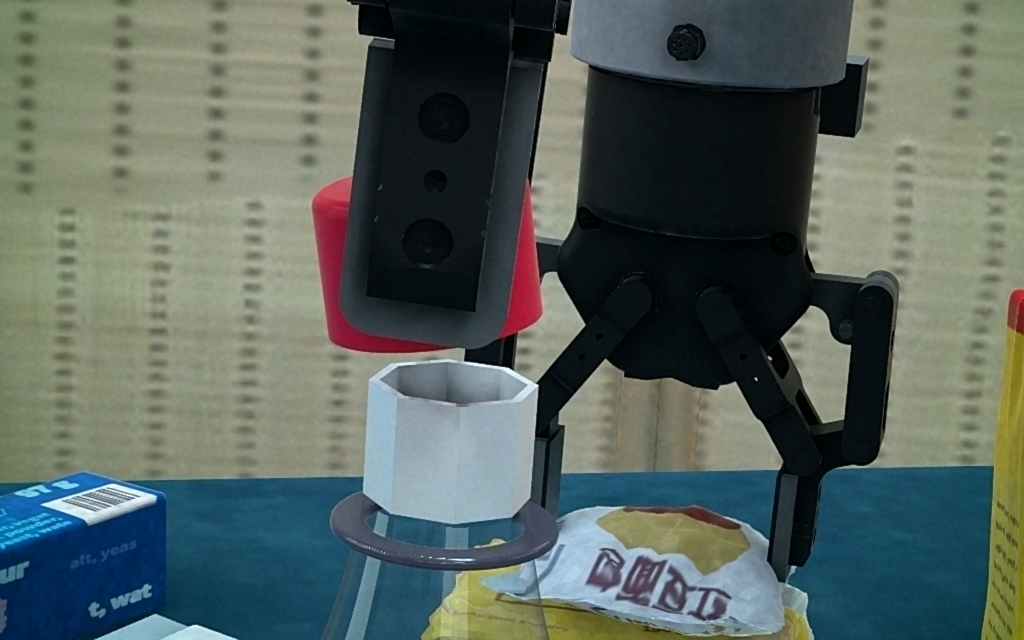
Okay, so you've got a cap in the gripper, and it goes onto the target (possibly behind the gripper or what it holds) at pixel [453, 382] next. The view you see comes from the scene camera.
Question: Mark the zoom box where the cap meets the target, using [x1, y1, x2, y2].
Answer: [220, 210, 630, 620]
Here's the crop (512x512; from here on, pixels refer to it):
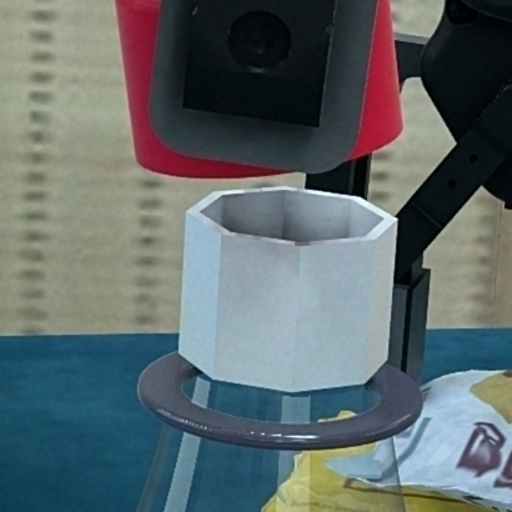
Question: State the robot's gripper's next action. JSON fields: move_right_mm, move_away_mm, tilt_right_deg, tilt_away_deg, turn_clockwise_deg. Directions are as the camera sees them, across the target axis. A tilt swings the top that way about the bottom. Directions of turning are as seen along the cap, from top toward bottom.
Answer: {"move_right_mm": 3.1, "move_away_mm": 13.5, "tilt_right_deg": 10, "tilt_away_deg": 0, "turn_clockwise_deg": 0}
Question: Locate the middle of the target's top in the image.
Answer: (292, 215)
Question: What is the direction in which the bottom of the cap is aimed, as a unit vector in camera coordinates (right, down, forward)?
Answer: [0.11, 0.96, 0.25]
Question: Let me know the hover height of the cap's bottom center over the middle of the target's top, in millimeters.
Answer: 12.5 mm
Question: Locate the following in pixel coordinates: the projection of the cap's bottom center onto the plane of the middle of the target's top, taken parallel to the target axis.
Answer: (262, 246)
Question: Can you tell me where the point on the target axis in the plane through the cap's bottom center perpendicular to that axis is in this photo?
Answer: (298, 112)
